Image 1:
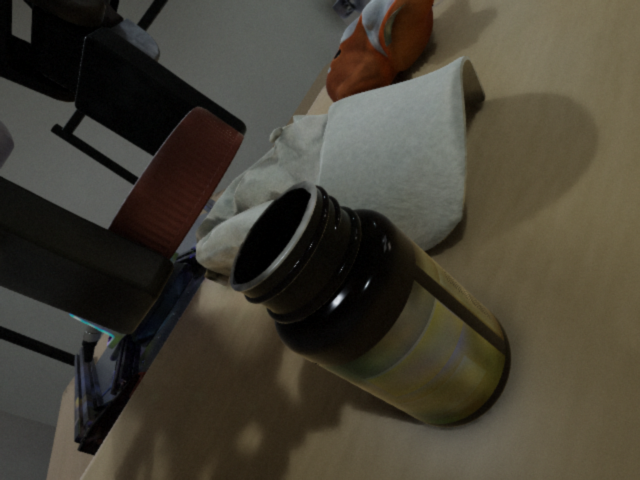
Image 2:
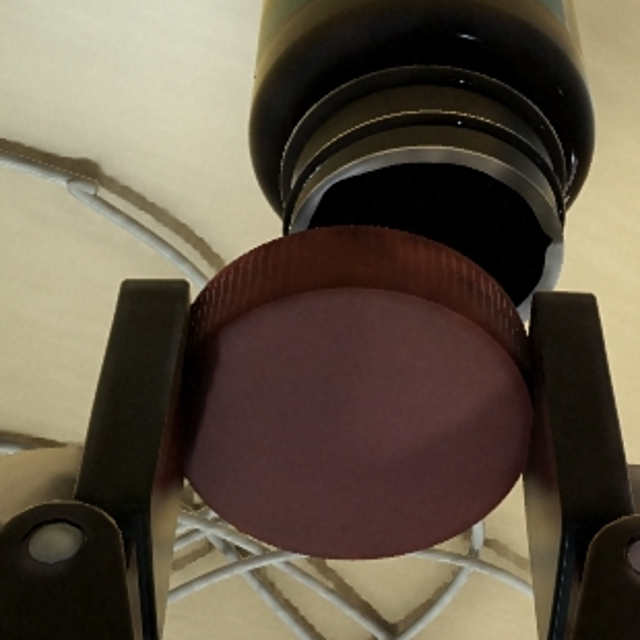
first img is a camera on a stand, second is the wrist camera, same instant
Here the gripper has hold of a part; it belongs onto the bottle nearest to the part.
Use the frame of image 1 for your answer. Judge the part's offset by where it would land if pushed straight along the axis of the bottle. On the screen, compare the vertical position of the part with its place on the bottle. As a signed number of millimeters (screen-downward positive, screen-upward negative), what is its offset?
+6.5 mm
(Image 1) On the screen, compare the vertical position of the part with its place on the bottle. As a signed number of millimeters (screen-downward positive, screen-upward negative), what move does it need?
-6.5 mm
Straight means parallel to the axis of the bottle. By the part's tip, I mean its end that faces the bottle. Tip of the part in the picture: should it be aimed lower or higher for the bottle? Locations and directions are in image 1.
lower
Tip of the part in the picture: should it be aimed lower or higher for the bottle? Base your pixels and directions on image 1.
lower
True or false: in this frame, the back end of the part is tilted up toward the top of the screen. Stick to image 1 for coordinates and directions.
False
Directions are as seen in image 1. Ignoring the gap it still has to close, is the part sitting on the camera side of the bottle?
Yes
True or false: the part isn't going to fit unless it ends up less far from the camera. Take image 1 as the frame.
False
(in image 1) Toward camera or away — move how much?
5.8 mm away from the camera.
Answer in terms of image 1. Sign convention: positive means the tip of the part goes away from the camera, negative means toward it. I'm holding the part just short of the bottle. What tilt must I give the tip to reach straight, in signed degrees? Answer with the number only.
5
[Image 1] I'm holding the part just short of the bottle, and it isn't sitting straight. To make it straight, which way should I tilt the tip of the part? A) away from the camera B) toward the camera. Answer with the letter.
A
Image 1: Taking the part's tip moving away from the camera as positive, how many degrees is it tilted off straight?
-5°
